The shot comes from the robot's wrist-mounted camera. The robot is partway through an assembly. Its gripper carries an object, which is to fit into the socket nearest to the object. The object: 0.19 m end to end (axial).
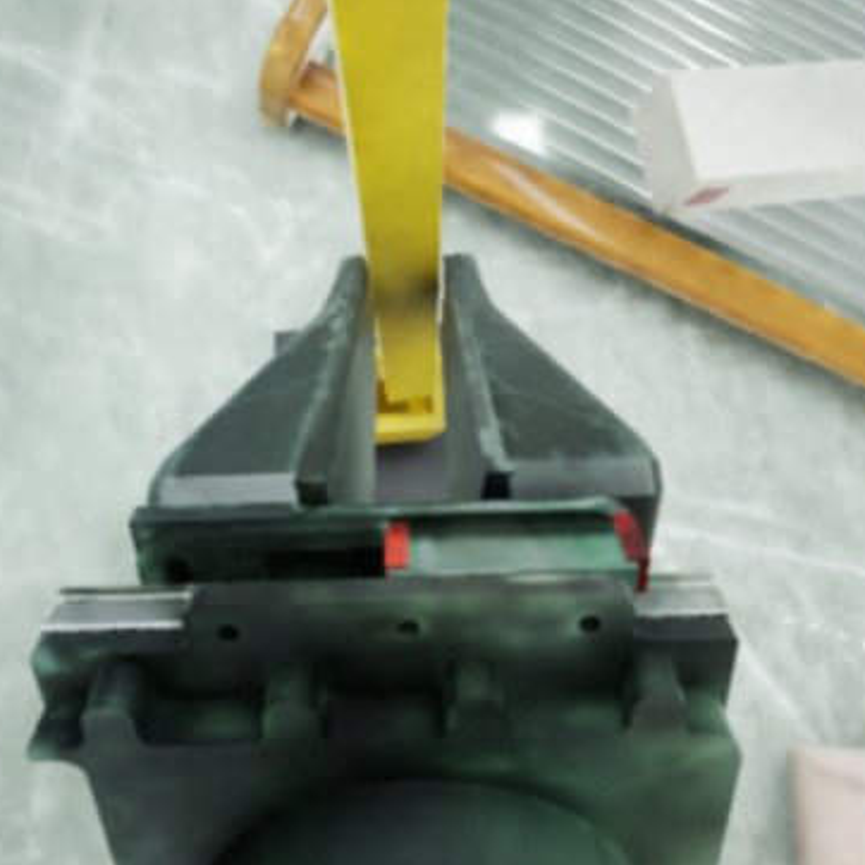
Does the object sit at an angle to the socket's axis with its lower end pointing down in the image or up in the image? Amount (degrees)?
down, 9 deg
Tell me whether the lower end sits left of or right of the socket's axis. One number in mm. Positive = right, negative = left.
1
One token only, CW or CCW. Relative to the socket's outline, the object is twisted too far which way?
CCW
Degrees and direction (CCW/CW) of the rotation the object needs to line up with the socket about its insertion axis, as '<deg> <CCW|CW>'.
5 CW
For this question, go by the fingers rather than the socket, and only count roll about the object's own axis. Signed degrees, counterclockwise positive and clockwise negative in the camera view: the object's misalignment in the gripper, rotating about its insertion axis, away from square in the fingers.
10°
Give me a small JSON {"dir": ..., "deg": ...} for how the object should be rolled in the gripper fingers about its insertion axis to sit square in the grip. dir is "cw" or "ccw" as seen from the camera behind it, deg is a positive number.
{"dir": "cw", "deg": 10}
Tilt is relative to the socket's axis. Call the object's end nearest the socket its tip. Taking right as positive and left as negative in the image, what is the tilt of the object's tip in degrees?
11°
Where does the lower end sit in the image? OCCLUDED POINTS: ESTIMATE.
(408, 379)
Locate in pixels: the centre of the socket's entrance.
(400, 386)
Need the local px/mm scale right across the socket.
3.4
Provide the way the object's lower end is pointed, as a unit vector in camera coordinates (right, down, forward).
[0.03, 0.45, 0.89]
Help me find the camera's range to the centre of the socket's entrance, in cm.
24.0 cm
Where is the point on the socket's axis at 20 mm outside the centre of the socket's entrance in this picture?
(413, 374)
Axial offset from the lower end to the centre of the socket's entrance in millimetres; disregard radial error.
Can't tell exactly when looking along the axis: roughly 0 to 19 mm. A side view would settle it.
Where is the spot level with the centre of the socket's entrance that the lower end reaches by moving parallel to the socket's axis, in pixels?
(405, 381)
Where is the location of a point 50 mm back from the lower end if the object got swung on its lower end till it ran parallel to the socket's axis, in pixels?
(445, 340)
